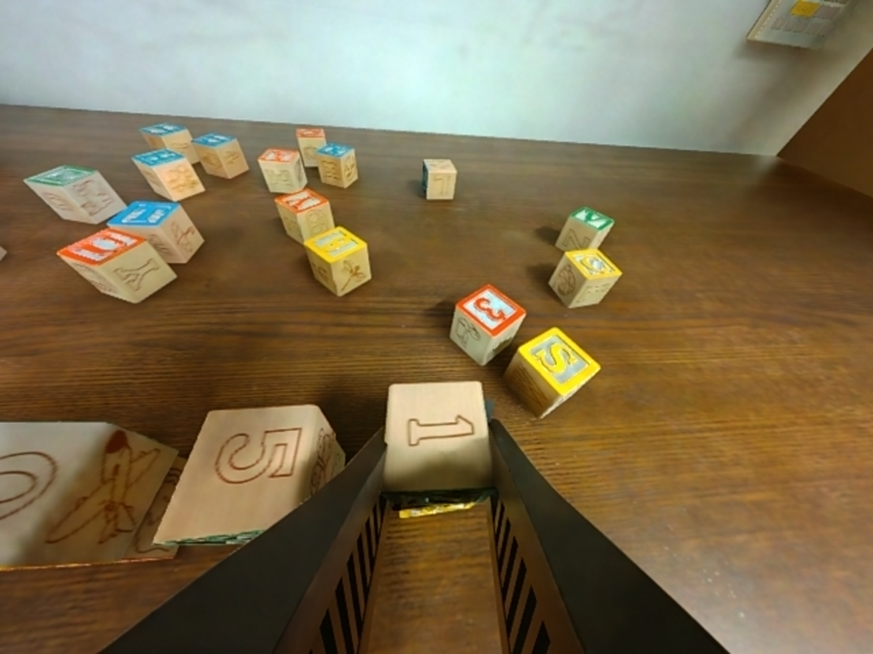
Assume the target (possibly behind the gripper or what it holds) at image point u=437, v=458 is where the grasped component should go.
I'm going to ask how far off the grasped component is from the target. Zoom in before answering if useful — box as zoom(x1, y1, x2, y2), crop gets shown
zoom(330, 360, 530, 560)
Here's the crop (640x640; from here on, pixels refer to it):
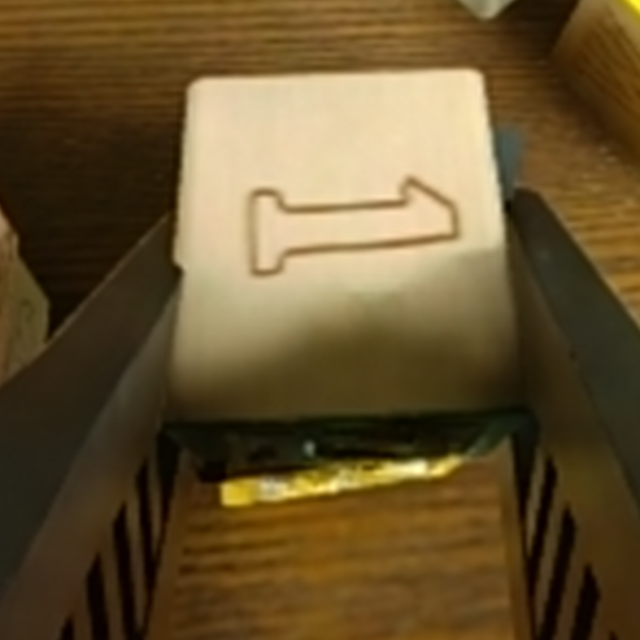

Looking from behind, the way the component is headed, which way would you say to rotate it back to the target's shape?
Counterclockwise.

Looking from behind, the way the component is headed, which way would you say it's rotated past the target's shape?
Clockwise.

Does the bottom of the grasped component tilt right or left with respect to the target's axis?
Right
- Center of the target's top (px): [342, 314]
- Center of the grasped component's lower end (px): [343, 309]
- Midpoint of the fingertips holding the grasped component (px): [346, 254]
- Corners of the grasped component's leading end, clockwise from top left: [222, 185], [455, 176], [488, 458], [208, 470]
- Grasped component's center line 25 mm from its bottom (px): [340, 240]
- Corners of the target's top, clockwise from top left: [210, 201], [438, 178], [494, 445], [221, 486]
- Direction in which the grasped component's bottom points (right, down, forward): [0.01, 0.63, 0.78]
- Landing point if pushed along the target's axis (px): [340, 316]
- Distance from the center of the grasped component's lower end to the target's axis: 0.2 mm
